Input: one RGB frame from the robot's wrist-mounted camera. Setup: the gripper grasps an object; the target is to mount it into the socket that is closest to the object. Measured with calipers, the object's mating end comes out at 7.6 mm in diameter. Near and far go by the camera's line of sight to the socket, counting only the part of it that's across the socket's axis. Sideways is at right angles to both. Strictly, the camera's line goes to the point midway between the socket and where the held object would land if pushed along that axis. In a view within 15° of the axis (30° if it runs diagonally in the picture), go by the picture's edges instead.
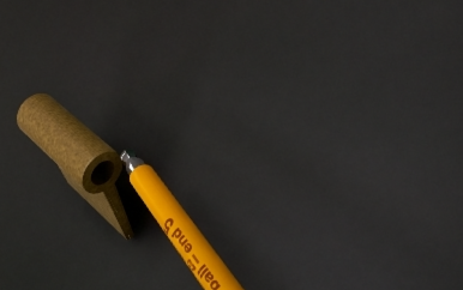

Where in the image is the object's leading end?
[126, 154]
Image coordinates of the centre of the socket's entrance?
[102, 173]
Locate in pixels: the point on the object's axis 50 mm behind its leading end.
[204, 262]
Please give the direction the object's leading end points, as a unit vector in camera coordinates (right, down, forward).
[-0.42, -0.61, 0.67]
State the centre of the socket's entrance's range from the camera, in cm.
18.9 cm
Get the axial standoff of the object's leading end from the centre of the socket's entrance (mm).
3 mm
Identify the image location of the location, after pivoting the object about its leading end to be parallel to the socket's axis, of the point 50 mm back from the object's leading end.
[241, 251]
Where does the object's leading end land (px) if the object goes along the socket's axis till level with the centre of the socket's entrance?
[120, 149]
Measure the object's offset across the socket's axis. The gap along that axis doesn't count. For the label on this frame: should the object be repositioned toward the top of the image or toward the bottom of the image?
Bottom
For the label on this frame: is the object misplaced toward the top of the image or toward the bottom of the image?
Top
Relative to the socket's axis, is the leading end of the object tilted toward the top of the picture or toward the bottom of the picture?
up
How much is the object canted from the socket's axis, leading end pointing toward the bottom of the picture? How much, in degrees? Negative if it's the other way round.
-10
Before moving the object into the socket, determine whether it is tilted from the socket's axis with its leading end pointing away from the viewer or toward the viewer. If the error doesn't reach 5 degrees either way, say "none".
away
